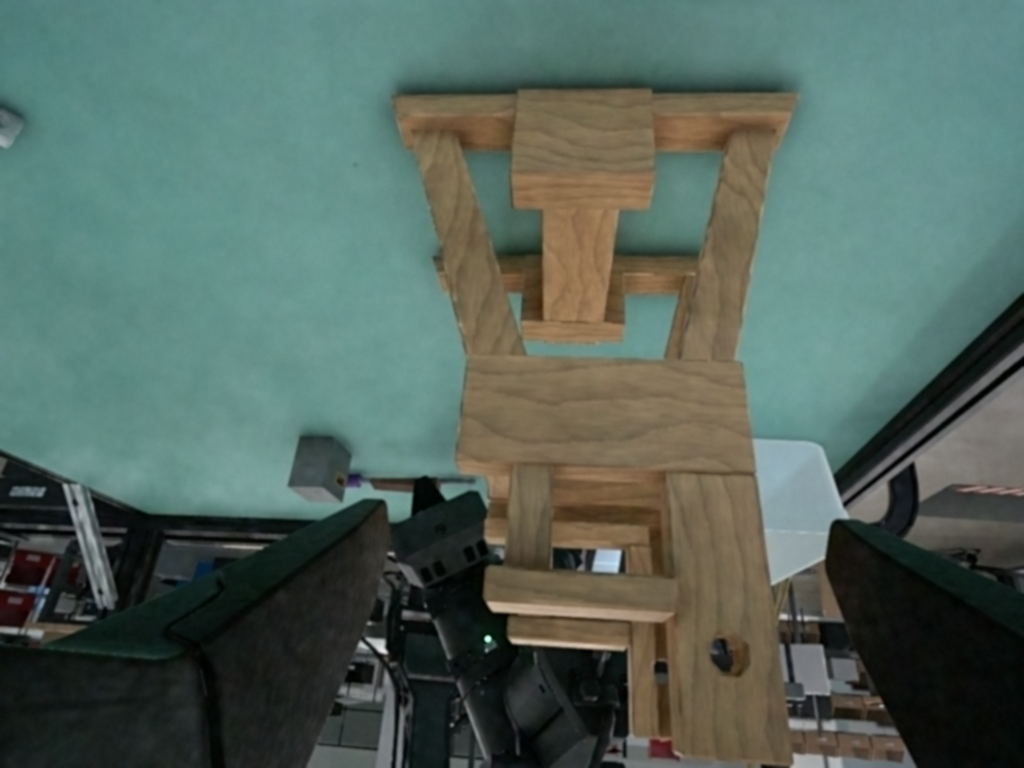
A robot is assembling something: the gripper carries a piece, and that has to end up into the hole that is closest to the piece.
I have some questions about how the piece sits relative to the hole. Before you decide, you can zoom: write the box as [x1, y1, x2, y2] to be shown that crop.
[330, 400, 470, 540]
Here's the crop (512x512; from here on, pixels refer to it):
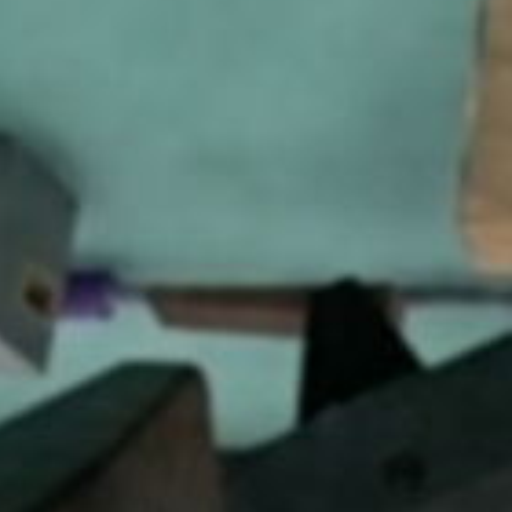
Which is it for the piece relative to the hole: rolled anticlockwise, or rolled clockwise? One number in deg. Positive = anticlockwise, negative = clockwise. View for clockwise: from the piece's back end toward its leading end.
-9
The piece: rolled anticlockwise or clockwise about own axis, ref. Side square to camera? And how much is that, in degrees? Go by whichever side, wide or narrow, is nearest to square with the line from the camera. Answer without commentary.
26° clockwise
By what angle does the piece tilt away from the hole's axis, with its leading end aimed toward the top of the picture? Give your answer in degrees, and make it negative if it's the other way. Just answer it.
0
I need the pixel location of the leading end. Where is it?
[153, 308]
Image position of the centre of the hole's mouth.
[38, 295]
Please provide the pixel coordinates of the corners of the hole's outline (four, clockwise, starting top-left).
[28, 266], [55, 289], [48, 323], [21, 300]
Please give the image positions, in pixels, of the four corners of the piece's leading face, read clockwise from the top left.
[146, 285], [163, 315], [160, 330], [142, 301]
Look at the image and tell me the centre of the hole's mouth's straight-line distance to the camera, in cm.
50.7 cm
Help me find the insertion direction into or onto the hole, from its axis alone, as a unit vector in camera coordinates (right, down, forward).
[-0.99, 0.00, 0.13]
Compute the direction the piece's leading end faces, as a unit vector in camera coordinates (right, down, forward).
[-0.99, -0.01, 0.12]
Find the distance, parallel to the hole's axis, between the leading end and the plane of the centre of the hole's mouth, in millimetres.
27 mm
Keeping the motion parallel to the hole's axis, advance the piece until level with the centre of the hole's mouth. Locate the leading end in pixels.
[32, 304]
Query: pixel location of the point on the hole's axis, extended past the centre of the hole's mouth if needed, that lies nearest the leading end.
[158, 298]
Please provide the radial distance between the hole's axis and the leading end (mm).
3
